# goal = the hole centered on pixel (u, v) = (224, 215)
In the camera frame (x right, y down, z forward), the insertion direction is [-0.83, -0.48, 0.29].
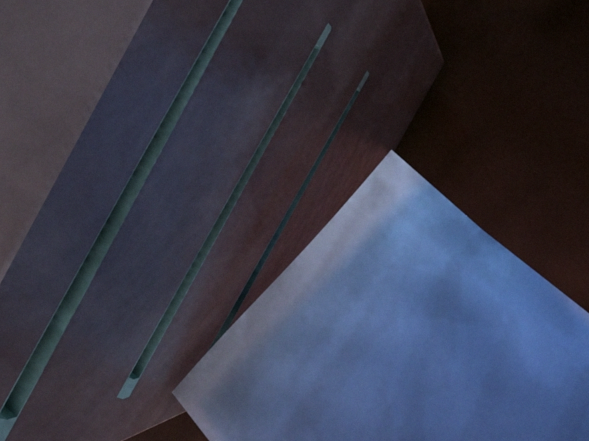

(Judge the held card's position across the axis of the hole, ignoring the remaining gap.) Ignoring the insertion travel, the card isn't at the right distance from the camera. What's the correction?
Bring it closer to the camera.

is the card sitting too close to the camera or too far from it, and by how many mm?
too far from the camera, 18.0 mm

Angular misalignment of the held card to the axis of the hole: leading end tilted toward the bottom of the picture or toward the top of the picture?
up

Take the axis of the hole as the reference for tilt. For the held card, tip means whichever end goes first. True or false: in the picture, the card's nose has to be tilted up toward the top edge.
False

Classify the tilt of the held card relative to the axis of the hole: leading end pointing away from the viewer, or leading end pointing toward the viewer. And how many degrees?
away, 2 deg

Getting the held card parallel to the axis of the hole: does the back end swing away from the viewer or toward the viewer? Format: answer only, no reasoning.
away
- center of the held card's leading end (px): (277, 272)
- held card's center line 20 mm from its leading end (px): (339, 343)
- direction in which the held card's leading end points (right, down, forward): [-0.65, -0.67, 0.35]
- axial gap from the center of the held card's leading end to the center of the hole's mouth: 9.7 mm
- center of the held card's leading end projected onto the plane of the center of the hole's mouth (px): (240, 249)
